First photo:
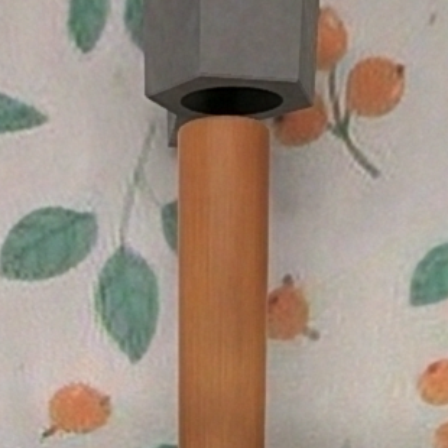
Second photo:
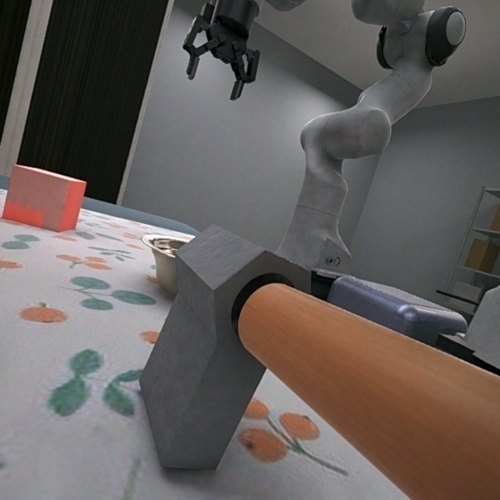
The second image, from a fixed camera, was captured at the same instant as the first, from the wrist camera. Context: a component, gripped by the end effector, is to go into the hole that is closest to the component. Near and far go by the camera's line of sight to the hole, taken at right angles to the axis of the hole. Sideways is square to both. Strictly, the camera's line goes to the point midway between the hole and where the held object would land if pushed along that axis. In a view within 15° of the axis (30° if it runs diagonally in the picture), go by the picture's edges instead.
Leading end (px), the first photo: (224, 130)
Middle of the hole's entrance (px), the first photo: (231, 102)
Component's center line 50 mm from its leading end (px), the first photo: (222, 314)
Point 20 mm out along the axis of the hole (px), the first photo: (230, 181)
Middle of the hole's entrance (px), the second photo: (266, 309)
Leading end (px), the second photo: (270, 319)
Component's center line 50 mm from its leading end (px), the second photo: (386, 395)
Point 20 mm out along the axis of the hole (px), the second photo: (296, 333)
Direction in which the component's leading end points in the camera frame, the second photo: [-0.46, -0.15, 0.88]
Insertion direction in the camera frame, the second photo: [-0.43, -0.23, 0.87]
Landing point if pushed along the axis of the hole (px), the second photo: (261, 311)
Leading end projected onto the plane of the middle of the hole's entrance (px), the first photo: (224, 103)
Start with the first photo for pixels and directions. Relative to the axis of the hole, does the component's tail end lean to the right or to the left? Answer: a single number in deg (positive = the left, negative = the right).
0
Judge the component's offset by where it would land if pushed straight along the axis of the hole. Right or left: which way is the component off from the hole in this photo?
It's off to the left.
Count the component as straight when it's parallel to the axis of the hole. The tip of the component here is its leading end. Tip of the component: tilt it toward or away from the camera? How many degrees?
Toward, 5°
